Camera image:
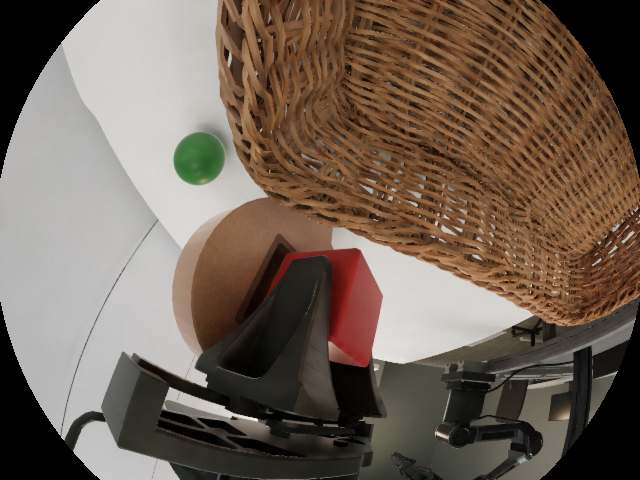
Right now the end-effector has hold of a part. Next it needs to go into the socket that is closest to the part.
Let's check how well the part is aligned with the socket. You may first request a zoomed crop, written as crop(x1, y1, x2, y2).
crop(190, 180, 380, 370)
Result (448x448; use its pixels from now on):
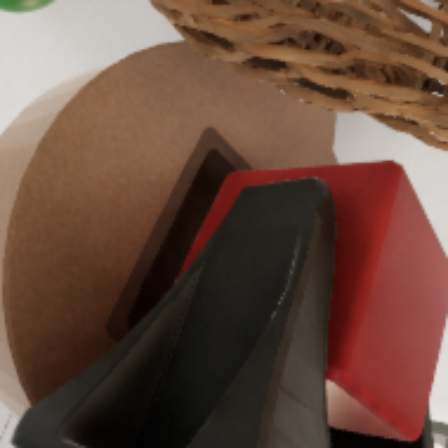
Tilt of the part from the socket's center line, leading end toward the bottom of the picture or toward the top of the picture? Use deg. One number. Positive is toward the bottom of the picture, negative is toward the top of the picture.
1.2
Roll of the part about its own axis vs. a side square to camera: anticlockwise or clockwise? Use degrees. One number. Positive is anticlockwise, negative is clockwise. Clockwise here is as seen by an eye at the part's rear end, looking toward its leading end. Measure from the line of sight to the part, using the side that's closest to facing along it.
-25.4
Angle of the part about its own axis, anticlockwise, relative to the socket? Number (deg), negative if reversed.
-3.7
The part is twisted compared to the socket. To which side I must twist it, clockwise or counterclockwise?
Counterclockwise
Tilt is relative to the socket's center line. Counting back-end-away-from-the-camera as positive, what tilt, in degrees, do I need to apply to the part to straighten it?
-4.1 degrees
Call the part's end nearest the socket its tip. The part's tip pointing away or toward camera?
toward
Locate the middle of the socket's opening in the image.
(233, 278)
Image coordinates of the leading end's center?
(241, 297)
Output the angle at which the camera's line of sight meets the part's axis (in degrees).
50.8 degrees
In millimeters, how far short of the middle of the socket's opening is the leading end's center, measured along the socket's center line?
3.9 mm
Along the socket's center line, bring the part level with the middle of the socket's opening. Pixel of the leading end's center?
(231, 295)
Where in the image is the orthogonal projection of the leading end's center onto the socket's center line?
(243, 279)
